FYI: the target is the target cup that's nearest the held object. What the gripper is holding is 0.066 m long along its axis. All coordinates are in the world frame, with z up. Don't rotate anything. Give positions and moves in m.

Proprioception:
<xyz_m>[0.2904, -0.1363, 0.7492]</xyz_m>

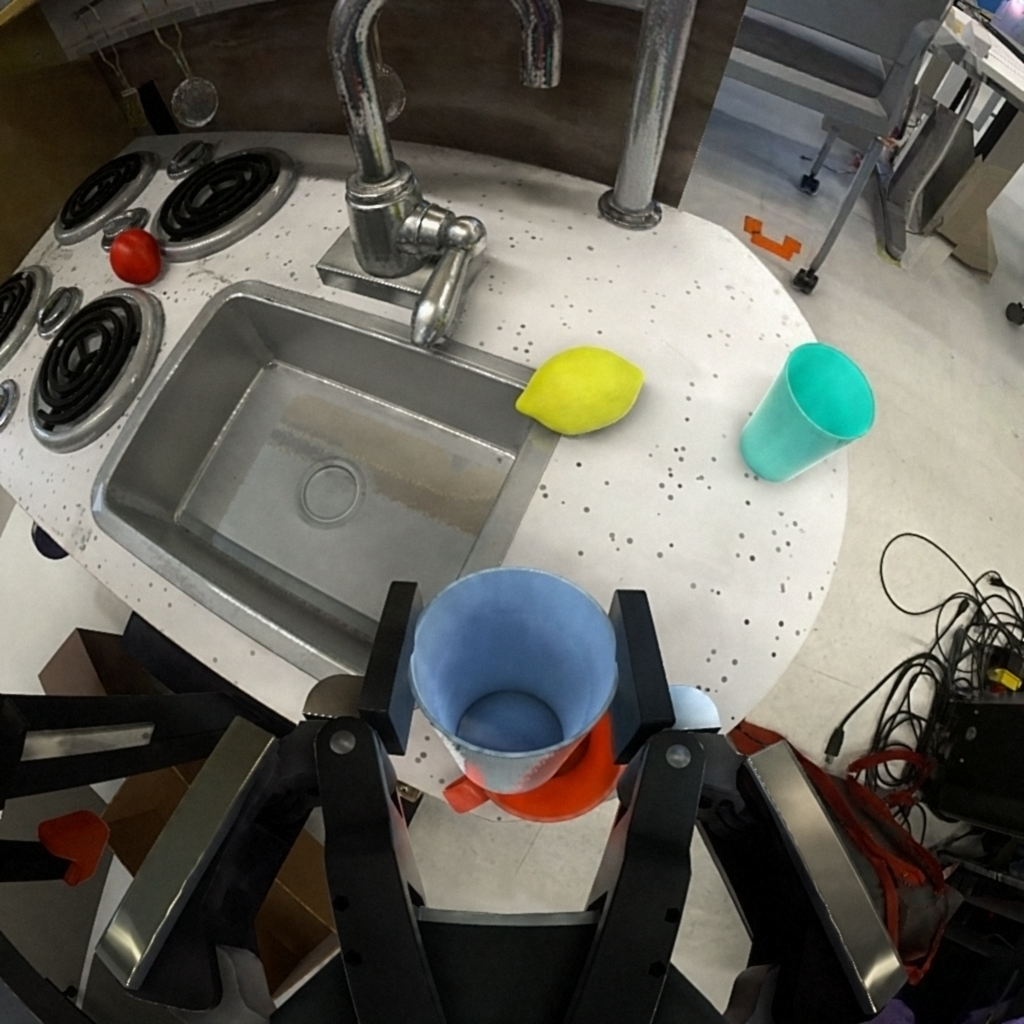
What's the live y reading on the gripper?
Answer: -0.1363
